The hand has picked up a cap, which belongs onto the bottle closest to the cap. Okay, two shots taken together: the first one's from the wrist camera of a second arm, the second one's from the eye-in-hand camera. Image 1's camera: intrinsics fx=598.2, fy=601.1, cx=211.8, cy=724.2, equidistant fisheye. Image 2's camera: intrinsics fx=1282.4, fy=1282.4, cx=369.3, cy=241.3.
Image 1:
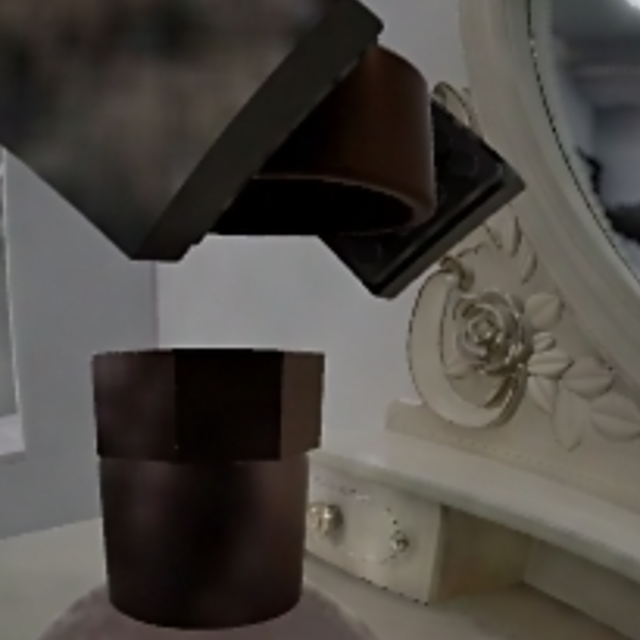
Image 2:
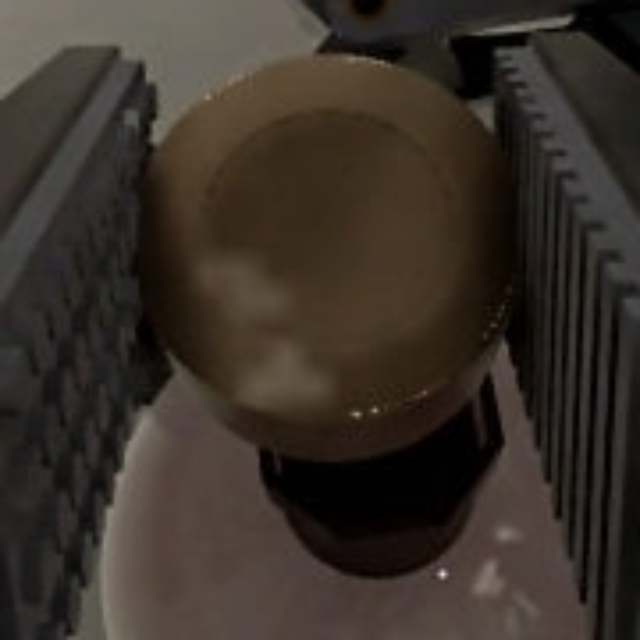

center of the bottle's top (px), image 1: (202, 348)
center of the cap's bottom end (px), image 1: (278, 212)
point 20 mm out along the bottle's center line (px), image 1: (201, 163)
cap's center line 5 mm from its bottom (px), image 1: (276, 166)
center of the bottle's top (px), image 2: (377, 411)
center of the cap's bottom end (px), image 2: (333, 289)
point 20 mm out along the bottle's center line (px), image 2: (375, 342)
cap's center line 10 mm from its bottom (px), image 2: (329, 247)
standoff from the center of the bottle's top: 1.4 cm
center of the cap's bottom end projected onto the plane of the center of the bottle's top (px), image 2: (339, 343)
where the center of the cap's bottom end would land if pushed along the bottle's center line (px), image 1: (277, 349)

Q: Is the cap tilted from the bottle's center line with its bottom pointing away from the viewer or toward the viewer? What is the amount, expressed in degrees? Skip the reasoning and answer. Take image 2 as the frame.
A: 2° away

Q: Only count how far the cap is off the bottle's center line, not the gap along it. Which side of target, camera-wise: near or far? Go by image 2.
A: Far.

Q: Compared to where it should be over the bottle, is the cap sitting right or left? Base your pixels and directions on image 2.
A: left

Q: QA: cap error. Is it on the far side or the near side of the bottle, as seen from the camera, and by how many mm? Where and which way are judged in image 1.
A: Near side, 1 mm

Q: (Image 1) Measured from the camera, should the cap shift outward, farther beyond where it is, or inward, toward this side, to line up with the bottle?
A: Outward
